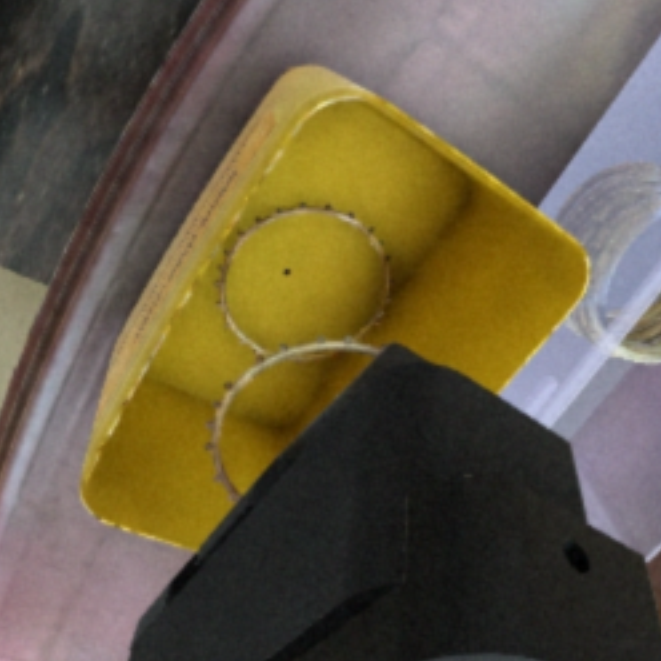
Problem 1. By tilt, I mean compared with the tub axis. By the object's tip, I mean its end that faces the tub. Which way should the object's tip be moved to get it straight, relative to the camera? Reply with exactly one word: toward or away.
toward
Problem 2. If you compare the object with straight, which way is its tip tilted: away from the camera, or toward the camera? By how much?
Away from the camera, 5 degrees
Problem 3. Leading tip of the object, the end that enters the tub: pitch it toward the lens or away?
Toward the lens
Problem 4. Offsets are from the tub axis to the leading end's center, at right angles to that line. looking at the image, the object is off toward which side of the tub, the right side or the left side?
the left side
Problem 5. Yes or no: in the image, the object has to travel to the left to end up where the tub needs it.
No
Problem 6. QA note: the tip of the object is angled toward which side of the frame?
Right
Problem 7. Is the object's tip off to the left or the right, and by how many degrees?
The right, 6°
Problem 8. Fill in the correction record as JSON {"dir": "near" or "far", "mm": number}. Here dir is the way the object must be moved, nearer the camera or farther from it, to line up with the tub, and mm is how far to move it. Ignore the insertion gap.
{"dir": "near", "mm": 7}
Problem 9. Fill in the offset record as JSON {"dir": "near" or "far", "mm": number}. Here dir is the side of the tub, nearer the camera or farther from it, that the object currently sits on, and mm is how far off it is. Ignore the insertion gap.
{"dir": "far", "mm": 7}
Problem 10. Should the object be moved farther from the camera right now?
No
